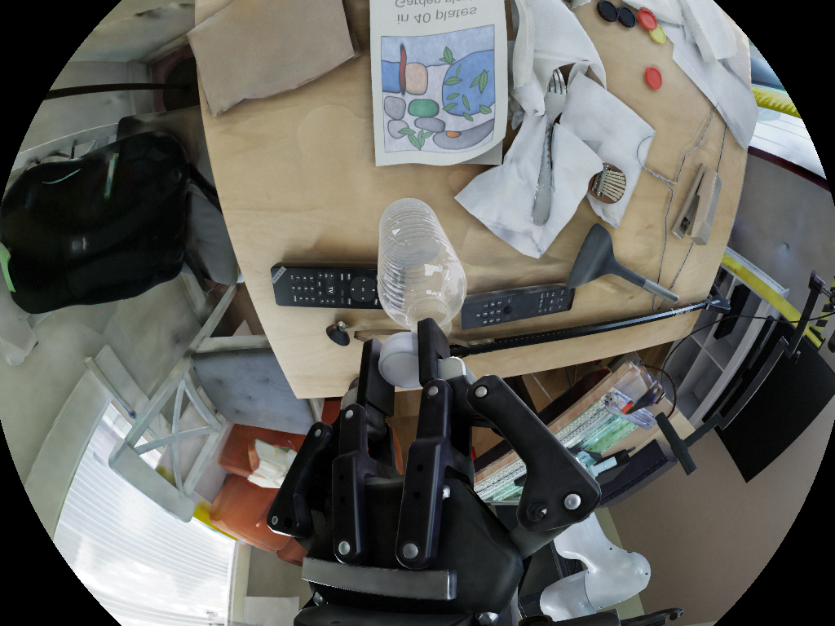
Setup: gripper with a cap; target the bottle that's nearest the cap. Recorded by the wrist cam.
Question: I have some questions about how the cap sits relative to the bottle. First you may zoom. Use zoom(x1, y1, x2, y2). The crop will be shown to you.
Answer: zoom(290, 270, 460, 440)
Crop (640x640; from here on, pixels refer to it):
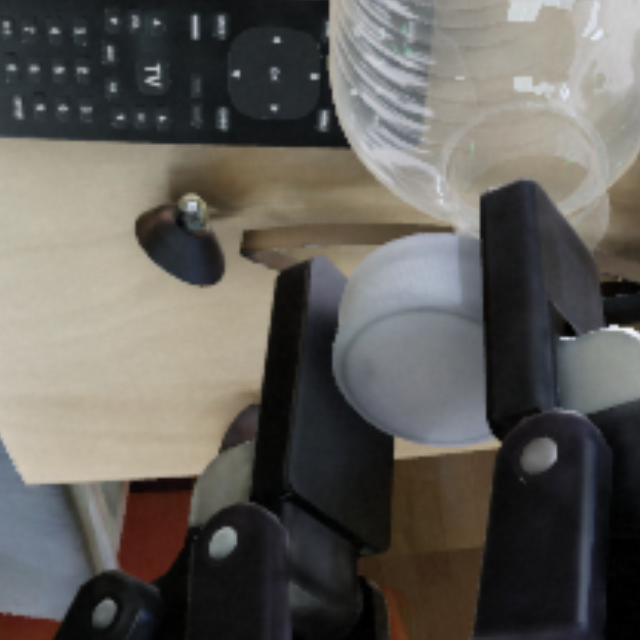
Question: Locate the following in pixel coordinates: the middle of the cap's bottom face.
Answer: [447, 317]
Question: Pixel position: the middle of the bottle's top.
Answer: [523, 180]
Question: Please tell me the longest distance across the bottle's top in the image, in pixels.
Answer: 175
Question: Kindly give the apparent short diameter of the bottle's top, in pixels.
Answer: 139
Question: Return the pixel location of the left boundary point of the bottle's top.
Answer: [436, 194]
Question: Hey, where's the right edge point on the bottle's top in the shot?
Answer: [610, 166]
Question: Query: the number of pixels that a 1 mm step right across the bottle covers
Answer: 6.4
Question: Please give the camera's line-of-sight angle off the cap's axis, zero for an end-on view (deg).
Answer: 41
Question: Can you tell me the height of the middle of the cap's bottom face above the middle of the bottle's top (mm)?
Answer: 30.4
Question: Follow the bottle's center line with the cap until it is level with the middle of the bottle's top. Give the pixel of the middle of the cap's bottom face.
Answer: [432, 183]
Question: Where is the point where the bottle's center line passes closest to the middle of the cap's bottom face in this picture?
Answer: [552, 312]
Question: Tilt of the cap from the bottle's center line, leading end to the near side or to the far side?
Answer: Far side
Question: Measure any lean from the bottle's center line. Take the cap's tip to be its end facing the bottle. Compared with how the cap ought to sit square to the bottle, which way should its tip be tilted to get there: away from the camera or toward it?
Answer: Toward it
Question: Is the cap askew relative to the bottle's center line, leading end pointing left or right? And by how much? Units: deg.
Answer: 11° right
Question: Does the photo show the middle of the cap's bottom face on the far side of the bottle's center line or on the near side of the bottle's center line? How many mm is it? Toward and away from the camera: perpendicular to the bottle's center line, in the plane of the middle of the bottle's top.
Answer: 2.3 mm to the near side
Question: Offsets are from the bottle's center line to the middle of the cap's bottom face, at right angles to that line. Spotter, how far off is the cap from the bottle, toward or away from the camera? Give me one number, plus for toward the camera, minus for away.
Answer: +2.3 mm
